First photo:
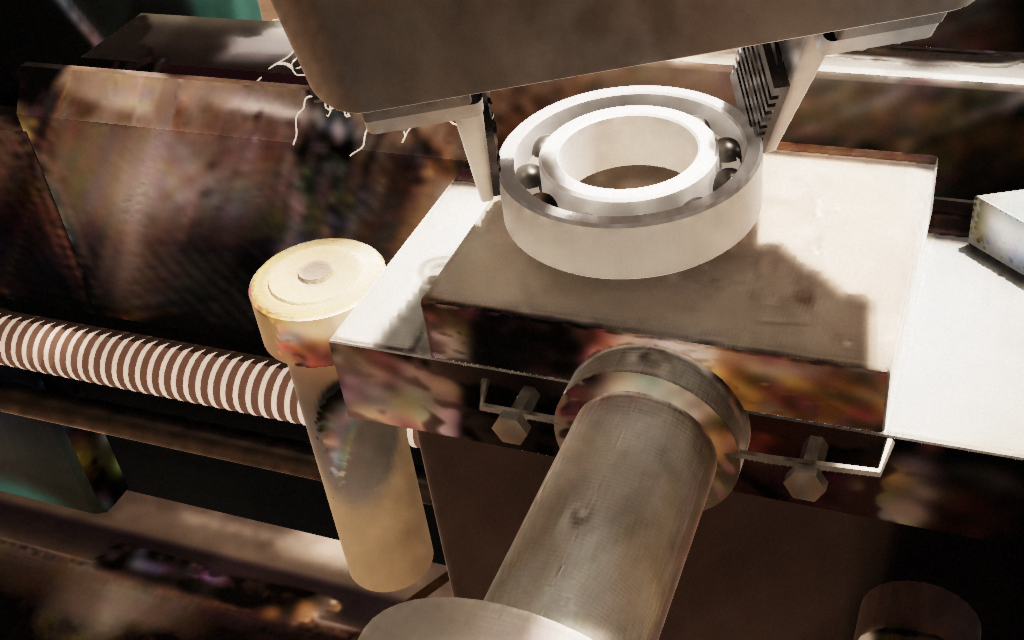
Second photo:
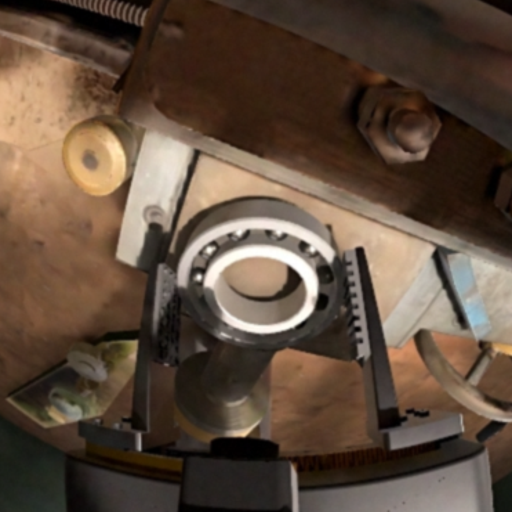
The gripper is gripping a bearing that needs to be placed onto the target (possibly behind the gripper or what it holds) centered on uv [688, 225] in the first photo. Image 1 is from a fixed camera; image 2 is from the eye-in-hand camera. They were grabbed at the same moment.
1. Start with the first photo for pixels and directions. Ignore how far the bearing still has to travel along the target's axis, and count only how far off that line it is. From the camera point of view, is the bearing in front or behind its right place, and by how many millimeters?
Behind, 6 mm
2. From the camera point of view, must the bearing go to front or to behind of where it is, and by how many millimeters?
To front, 6 mm
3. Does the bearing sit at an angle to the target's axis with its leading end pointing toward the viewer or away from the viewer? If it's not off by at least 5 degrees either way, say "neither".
neither
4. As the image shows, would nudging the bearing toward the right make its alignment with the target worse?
No
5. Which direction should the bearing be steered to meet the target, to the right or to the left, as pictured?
It should be steered to the right.
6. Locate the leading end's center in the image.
[631, 202]
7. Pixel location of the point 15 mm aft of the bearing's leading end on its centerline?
[628, 155]
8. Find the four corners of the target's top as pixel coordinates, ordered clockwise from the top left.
[544, 120], [939, 155], [891, 373], [416, 301]
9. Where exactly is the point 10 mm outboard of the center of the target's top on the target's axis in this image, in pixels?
[687, 194]
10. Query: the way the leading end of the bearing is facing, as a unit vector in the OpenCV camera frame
[0.12, 0.77, 0.63]
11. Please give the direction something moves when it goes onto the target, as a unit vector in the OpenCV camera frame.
[0.11, 0.78, 0.61]
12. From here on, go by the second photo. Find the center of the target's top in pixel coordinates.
[294, 276]
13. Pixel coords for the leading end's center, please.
[262, 270]
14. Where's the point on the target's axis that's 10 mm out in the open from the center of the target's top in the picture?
[295, 290]
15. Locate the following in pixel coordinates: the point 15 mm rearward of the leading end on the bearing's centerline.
[260, 291]
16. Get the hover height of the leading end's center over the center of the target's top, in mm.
5 mm
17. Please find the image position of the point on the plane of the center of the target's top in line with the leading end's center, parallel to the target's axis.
[262, 264]
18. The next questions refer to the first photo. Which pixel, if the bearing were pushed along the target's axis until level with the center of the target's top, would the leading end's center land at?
[632, 216]
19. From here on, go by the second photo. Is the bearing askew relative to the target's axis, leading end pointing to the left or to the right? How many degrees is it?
0 degrees
